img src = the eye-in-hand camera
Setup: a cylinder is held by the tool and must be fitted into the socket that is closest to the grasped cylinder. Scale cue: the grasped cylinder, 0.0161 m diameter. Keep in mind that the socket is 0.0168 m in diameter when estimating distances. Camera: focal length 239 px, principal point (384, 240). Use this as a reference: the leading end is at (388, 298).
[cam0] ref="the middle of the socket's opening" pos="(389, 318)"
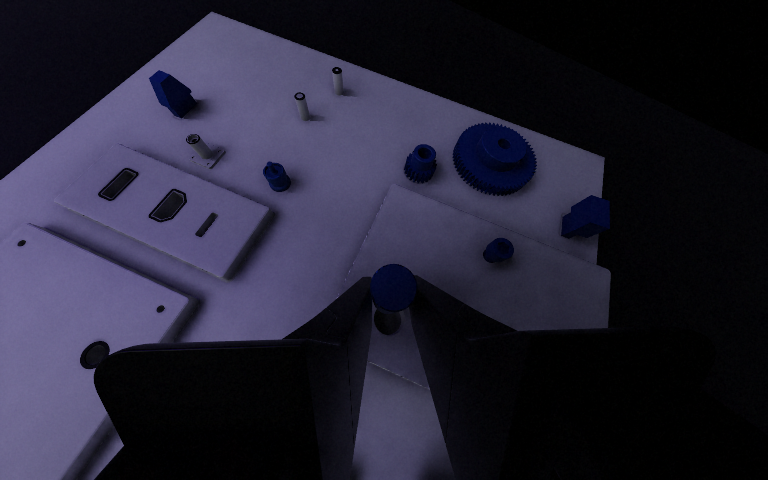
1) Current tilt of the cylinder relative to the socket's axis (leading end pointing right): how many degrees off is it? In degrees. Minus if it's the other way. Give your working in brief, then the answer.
Leading end at (388, 298)
30 mm back along its center line: (391, 292)
If it were straight, that would be at (395, 289)
The difference has a component of 4.1 px left
At about 2.4 px/mm, that's 4.1 / 2.4 = 1.7 mm
Its tail end leans asin(1.7 / 30) = 3° that way, so its leading end points right
=> 3

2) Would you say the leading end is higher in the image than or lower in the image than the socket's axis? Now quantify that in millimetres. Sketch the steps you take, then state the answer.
Leading end at (388, 298), socket at (389, 318)
Gap along the axis ≈ 6.4 mm
Pushed straight in, it lands at (386, 299)
Its miss has a component of 18.8 px toward the top of the picture
Scale that way ≈ 1.89 px/mm
Offset = 18.8 / 1.89 = 9.9 mm
=> 9.9 mm higher

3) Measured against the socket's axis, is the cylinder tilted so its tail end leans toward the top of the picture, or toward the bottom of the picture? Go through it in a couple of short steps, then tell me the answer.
Leading end at (388, 298)
30 mm back along its center line: (391, 292)
If it were straight, that would be at (395, 289)
The difference has a component of 3.5 px toward the bottom of the picture
At about 2.44 px/mm, that's 3.5 / 2.44 = 1.4 mm
Its tail end leans asin(1.4 / 30) = 3° that way, so its leading end points toward the top of the picture
=> down

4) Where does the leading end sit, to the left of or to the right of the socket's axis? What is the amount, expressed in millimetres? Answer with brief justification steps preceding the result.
Leading end at (388, 298), socket at (389, 318)
Gap along the axis ≈ 6.4 mm
Pushed straight in, it lands at (386, 299)
Its miss has a component of 2.5 px left
Scale that way ≈ 1.81 px/mm
Offset = 2.5 / 1.81 = 1.4 mm
=> 1.4 mm left

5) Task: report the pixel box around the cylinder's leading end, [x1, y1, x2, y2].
[372, 283, 403, 314]

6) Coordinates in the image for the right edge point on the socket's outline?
(405, 318)

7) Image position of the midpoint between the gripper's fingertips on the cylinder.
(386, 287)

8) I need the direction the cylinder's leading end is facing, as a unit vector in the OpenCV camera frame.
[-0.02, 0.31, 0.95]

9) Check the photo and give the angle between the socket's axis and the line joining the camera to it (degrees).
6

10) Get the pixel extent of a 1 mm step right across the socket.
1.8
